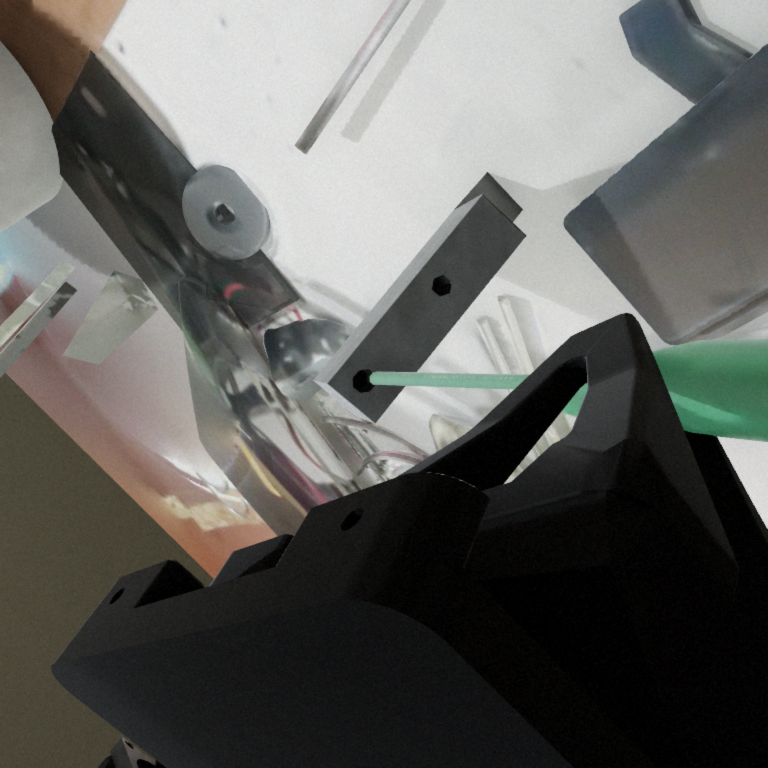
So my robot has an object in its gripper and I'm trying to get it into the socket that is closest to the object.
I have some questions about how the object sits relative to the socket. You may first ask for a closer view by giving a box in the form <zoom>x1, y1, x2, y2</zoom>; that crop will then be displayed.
<zoom>340, 330, 440, 430</zoom>
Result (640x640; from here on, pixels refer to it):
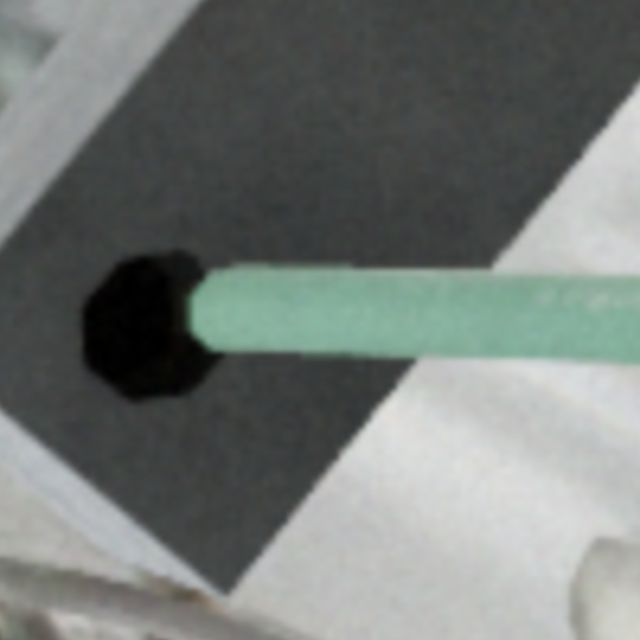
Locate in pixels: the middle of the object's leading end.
(226, 306)
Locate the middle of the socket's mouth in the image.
(158, 324)
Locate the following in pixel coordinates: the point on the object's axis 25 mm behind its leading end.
(388, 313)
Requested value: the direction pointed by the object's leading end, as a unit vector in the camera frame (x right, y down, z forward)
[-0.37, -0.02, 0.93]
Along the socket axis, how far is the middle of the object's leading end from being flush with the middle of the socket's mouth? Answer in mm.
Unclear when looking along the axis: probably 10 to 43 mm. A look from the side would settle it.
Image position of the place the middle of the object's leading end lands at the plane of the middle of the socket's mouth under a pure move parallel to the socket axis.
(168, 298)
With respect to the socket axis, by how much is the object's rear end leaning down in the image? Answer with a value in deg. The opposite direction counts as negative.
-1
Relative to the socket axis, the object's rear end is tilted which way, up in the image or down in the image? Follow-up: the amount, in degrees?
1° up
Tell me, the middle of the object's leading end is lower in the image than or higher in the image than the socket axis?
higher
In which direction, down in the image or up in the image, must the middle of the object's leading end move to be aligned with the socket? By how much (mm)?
2 mm down
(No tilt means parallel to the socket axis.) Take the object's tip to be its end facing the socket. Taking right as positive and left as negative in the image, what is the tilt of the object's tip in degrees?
-8°
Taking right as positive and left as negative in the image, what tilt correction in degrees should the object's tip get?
8°
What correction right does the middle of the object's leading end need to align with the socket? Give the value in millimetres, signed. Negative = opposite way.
-1
